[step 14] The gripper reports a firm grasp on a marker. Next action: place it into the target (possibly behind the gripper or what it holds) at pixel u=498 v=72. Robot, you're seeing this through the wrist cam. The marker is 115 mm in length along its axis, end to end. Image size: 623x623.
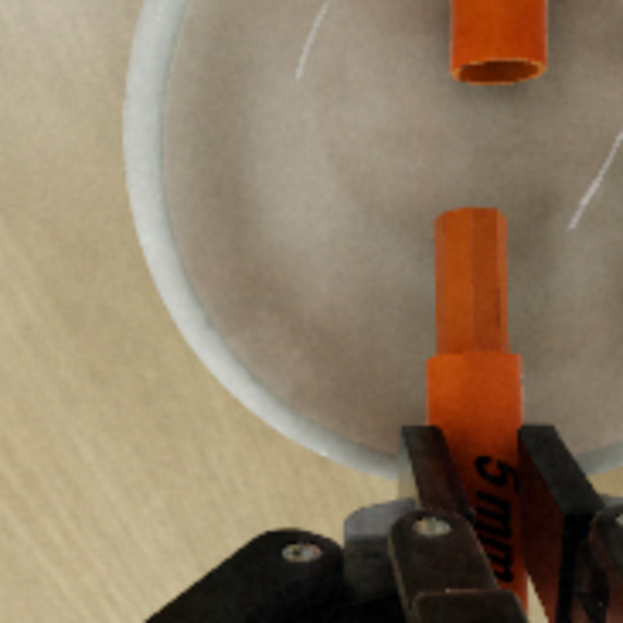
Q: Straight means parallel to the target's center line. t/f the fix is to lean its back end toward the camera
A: false
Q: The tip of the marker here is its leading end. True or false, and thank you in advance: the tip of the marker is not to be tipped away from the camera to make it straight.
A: True
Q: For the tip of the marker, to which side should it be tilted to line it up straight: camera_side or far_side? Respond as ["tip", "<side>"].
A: ["tip", "camera_side"]
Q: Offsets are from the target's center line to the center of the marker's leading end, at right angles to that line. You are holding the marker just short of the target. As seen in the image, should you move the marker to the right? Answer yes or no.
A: Yes
